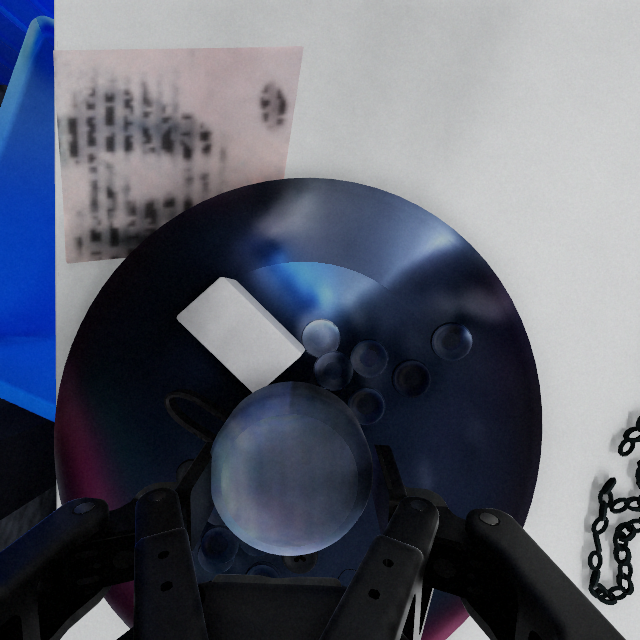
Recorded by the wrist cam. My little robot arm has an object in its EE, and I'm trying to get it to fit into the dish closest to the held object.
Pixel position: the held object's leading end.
(292, 453)
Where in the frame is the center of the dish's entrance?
(291, 446)
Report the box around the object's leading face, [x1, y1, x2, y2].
[219, 381, 365, 523]
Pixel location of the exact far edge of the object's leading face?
(270, 520)
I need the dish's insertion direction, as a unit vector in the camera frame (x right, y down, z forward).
[0.05, -0.04, 1.00]
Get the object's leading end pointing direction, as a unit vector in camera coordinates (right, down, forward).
[0.00, -0.06, 1.00]
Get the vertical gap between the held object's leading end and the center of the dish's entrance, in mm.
12.7 mm
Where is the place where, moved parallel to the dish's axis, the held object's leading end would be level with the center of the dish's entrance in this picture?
(295, 442)
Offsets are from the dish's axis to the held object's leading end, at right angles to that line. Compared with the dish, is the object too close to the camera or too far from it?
Too close
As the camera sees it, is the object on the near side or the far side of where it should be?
the near side
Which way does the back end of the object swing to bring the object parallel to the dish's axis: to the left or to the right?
left
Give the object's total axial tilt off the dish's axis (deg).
3°
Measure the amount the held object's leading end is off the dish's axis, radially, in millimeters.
3.2 mm
